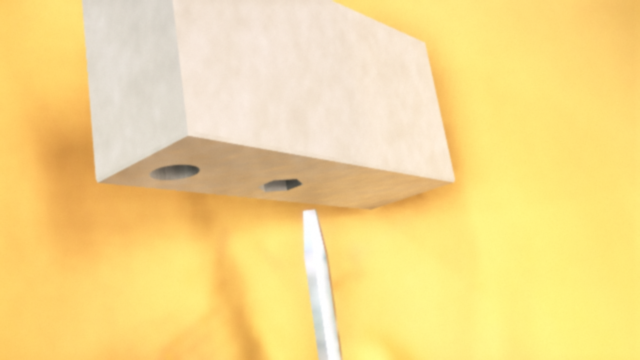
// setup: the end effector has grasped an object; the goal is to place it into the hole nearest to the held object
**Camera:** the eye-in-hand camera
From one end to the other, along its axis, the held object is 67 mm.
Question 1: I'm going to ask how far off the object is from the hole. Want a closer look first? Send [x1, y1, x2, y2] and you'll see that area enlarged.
[140, 80, 420, 360]
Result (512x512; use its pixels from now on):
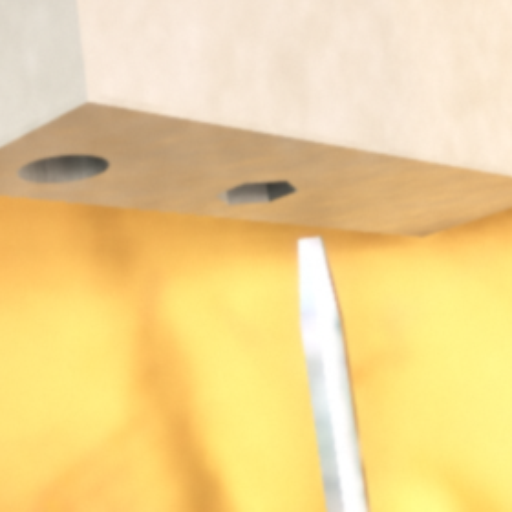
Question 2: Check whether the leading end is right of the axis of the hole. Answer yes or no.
Yes
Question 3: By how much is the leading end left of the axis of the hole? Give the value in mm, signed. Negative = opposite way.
-4.4
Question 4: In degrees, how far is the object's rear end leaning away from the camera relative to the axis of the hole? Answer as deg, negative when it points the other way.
12
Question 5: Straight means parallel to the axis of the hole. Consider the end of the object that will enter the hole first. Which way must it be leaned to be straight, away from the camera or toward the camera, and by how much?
Away from the camera, 12°
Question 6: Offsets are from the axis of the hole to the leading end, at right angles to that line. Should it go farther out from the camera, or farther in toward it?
Farther out from the camera, 2.3 mm.
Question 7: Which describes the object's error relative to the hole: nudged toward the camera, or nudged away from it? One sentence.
It's nudged toward the camera.
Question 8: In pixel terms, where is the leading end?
[310, 237]
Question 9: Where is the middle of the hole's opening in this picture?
[256, 193]
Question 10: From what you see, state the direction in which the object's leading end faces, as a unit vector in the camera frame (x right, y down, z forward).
[-0.14, -0.99, 0.05]
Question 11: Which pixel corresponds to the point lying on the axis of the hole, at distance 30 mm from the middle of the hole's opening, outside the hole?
[303, 503]
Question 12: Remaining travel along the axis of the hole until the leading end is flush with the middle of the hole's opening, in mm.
5.8 mm
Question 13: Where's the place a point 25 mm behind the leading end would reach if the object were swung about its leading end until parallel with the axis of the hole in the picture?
[352, 504]
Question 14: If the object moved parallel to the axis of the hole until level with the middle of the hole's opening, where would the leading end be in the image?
[300, 180]
